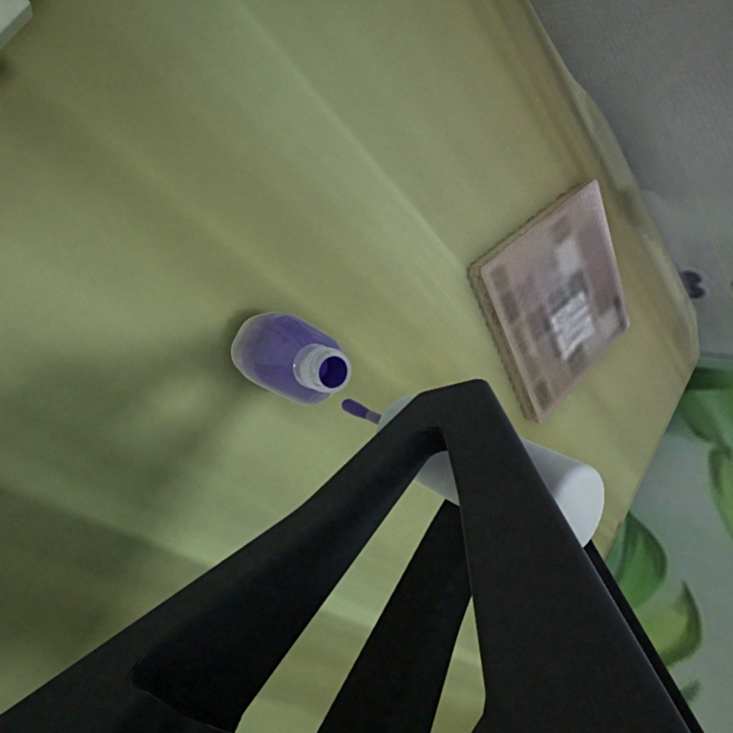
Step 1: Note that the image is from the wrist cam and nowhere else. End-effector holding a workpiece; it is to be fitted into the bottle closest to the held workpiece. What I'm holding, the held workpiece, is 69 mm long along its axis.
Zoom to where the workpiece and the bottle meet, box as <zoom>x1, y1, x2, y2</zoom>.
<zoom>280, 310, 420, 450</zoom>
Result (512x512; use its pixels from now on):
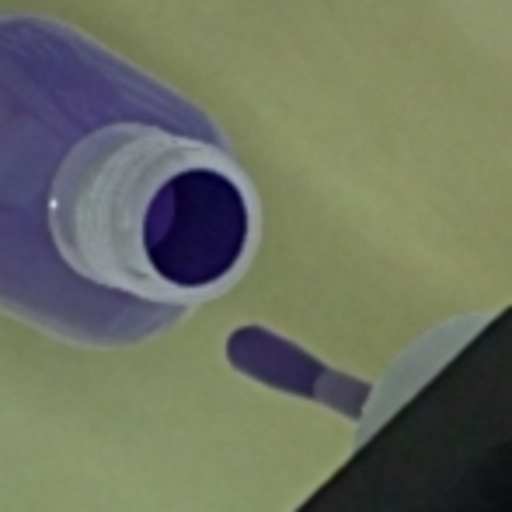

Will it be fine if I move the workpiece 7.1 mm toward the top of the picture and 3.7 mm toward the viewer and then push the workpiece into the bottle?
Yes. It's already straight, so go ahead.

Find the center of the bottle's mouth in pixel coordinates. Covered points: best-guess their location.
(197, 228)

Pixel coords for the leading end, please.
(241, 345)

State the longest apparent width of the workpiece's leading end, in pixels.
53

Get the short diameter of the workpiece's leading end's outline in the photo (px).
44

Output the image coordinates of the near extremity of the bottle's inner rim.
(148, 208)

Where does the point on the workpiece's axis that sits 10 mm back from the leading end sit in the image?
(311, 379)

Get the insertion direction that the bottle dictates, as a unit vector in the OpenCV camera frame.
[-0.53, -0.14, 0.83]

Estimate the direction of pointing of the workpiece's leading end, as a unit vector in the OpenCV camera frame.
[-0.53, -0.16, 0.83]

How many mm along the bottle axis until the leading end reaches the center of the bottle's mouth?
6.0 mm

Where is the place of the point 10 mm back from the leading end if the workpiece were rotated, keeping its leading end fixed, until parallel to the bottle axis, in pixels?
(312, 376)

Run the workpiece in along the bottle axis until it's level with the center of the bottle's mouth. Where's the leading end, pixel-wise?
(203, 329)
